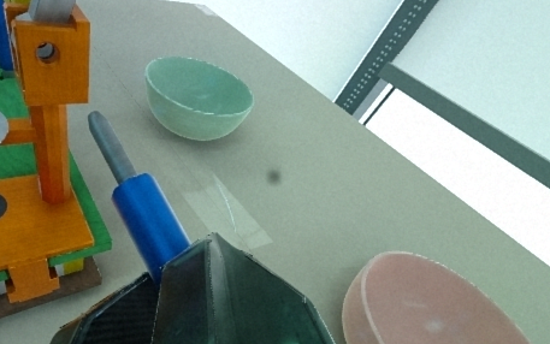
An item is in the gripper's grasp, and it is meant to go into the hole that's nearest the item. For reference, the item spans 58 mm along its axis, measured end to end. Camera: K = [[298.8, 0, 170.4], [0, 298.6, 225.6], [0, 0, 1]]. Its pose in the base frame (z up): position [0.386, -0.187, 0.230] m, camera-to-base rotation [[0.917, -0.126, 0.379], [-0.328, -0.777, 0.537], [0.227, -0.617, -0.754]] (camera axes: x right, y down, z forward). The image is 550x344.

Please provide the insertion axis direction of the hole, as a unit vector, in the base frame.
[-0.14, 0.99, 0.02]
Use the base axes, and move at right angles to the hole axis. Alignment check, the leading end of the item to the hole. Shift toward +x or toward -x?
-x
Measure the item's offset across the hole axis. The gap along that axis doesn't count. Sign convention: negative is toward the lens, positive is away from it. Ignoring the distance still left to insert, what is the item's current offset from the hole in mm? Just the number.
2.0
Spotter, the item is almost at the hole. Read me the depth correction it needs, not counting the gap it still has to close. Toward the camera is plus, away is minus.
+2.0 mm
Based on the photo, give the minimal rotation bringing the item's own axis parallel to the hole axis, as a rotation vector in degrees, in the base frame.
[-15, -2, -7]
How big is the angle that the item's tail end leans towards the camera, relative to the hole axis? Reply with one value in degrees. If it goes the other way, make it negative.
-16.4
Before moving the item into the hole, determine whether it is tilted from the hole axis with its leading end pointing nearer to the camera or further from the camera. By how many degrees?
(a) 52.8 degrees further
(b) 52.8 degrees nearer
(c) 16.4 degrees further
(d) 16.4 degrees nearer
d
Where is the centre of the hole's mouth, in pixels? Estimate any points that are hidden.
(47, 54)
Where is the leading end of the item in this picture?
(93, 114)
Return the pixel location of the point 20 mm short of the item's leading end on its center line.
(124, 173)
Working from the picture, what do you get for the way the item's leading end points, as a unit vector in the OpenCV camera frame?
[-0.47, -0.86, 0.20]
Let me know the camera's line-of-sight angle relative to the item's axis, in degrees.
54.3
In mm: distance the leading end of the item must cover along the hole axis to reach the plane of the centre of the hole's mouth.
33.7 mm
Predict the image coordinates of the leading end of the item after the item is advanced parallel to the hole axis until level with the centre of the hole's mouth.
(60, 55)
